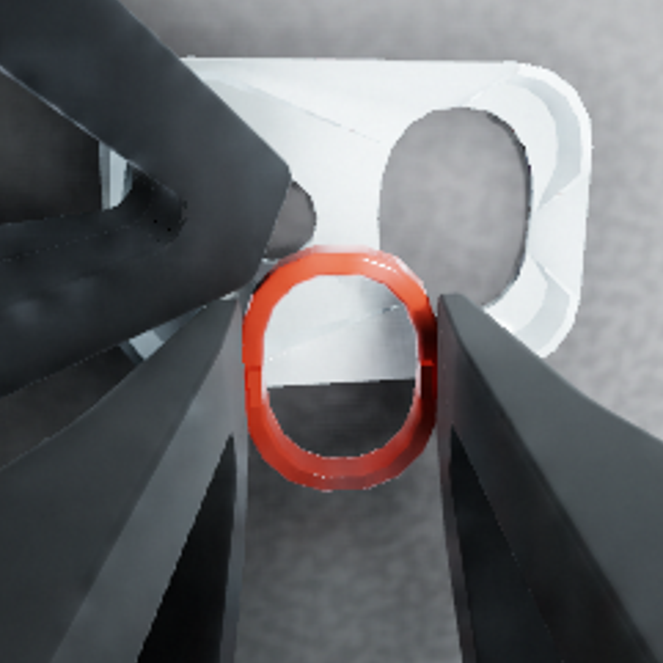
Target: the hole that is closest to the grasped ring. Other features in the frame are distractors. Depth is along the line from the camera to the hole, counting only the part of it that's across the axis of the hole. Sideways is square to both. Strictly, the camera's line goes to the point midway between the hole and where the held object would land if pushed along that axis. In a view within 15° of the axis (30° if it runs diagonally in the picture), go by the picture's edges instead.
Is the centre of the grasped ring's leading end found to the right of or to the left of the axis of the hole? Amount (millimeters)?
7.7 mm left
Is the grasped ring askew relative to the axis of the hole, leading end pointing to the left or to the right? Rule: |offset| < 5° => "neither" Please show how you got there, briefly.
Leading end at [341, 363]
10 mm back along its center line: [342, 404]
If it were straight, that would be at [353, 400]
The difference has a component of 12.7 px to the left
At about 9.89 px/mm, that's 12.7 / 9.89 = 1.3 mm
Its tail end leans asin(1.3 / 10) = 7° that way, so its leading end points to the right
So: Right
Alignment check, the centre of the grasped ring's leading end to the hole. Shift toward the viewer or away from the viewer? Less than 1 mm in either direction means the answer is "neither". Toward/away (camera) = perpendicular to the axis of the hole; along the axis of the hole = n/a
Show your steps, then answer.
Leading end at [341, 363], hole at [357, 228]
Gap along the axis ≈ 3.1 mm
Pushed straight in, it lands at [337, 353]
Its miss has a component of 106.1 px away from the viewer
Scale that way ≈ 8.41 px/mm
Offset = 106.1 / 8.41 = 12.6 mm
So: Toward
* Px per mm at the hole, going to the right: 9.1
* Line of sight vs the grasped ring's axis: 25°
